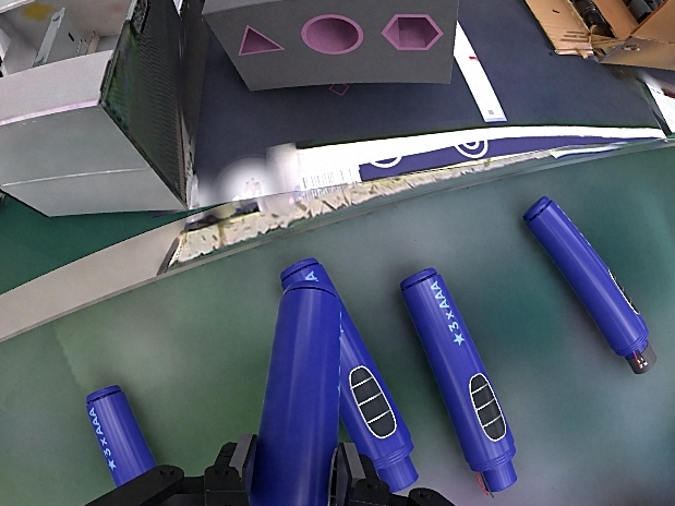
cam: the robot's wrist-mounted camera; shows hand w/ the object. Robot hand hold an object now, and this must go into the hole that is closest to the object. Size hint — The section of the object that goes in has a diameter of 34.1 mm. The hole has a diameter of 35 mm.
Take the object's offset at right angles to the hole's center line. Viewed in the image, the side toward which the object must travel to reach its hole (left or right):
Right

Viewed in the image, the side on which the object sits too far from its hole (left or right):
Left

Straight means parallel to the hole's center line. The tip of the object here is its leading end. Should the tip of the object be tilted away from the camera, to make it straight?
No

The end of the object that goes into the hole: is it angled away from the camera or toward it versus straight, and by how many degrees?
Away from the camera, 23°

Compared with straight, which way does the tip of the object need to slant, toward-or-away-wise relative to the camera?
Toward the camera
